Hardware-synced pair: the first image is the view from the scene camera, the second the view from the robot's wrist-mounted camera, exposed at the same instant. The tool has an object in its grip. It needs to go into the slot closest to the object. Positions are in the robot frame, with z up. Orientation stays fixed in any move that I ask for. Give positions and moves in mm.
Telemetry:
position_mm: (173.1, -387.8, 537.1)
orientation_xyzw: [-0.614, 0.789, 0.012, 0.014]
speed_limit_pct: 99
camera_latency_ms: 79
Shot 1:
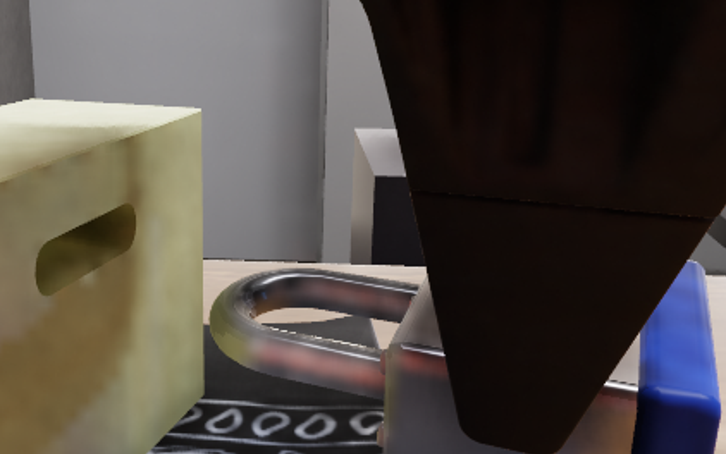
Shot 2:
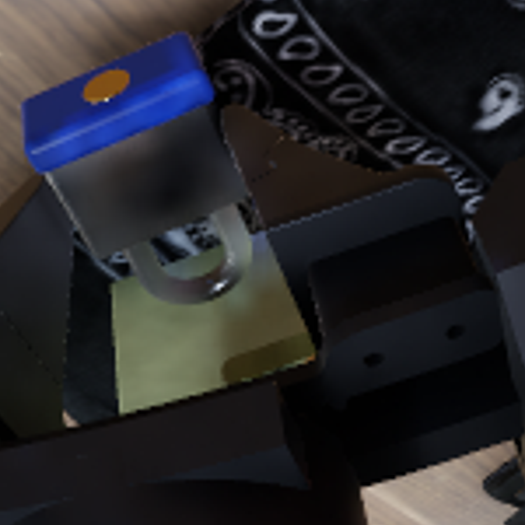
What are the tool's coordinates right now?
(173.1, -387.8, 537.1)
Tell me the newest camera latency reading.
79 ms
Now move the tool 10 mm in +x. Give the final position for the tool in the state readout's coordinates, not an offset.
(183.1, -387.8, 537.1)
